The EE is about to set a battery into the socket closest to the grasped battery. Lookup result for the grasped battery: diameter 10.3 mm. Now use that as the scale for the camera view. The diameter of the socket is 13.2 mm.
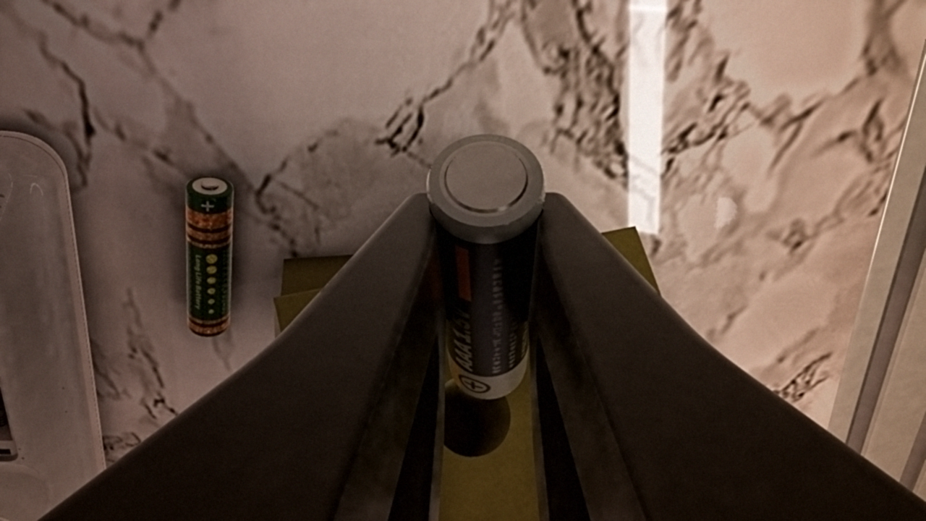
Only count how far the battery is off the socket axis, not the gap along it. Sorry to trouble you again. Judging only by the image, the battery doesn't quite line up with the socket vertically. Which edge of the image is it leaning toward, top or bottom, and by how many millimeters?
Top, 3 mm

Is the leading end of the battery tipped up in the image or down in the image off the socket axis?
Down

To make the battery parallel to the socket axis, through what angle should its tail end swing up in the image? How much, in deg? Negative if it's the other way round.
-10

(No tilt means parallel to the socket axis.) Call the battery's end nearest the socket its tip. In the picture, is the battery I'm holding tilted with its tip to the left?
No

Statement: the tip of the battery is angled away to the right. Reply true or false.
true
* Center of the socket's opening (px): [471, 415]
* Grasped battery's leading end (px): [487, 366]
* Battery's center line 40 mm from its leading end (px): [486, 192]
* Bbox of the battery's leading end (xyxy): [450, 331, 525, 402]
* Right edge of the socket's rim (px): [510, 416]
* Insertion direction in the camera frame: [-0.22, 0.35, 0.91]
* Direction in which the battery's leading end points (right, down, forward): [0.03, 0.51, 0.86]
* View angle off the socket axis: 16°
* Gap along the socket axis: 23 mm
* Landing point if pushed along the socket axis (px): [452, 395]
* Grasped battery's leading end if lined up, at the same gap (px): [510, 389]
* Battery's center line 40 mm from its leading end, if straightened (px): [607, 265]
